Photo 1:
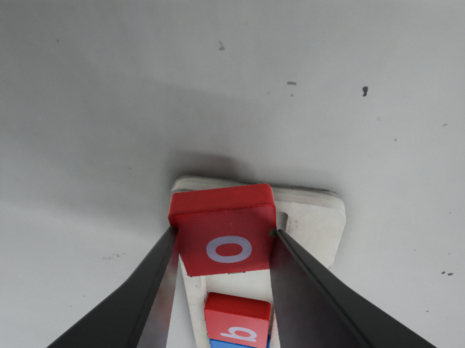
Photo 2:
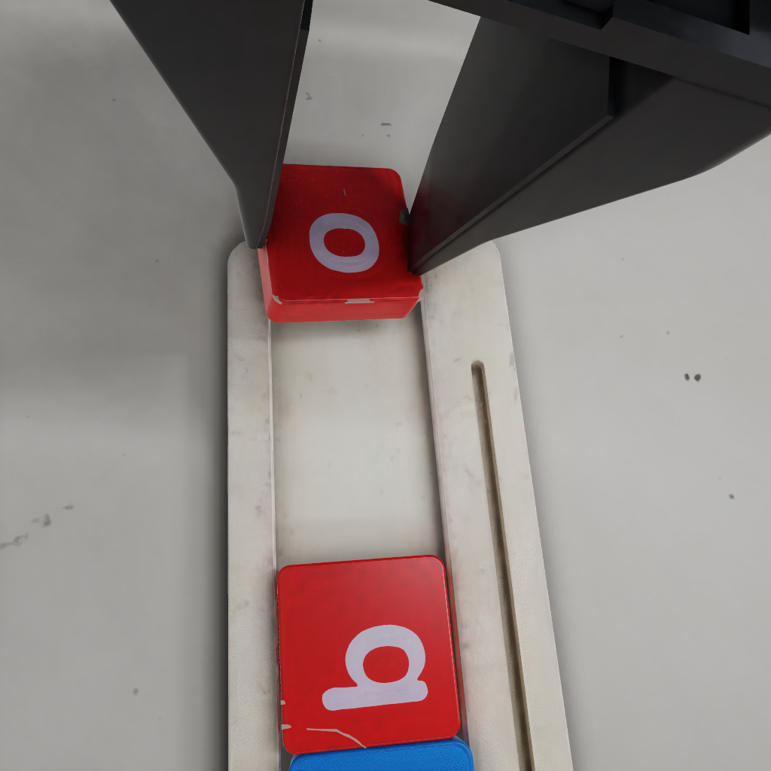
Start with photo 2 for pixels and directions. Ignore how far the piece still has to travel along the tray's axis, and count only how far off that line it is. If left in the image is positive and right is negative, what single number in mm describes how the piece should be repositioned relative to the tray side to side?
-6.3 mm
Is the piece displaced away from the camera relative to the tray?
Yes
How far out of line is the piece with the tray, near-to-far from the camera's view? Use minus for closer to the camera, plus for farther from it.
+31.3 mm
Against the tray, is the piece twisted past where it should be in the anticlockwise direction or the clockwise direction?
anticlockwise
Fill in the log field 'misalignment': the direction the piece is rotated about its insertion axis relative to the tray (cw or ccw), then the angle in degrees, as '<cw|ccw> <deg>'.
ccw 6
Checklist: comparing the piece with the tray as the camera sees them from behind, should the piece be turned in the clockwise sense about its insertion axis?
Yes
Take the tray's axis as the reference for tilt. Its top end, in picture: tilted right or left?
right
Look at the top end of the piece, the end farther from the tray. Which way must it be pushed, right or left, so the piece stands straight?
Left
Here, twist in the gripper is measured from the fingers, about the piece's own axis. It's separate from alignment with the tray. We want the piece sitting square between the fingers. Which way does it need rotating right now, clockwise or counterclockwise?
It needs rotating clockwise, by 12°.
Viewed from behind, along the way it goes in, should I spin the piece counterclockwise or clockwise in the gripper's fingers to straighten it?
clockwise
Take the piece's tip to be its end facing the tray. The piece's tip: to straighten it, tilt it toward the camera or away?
Away, by 2°.
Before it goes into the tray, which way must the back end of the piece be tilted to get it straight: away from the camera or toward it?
The back end must be tilted 2° toward the camera.
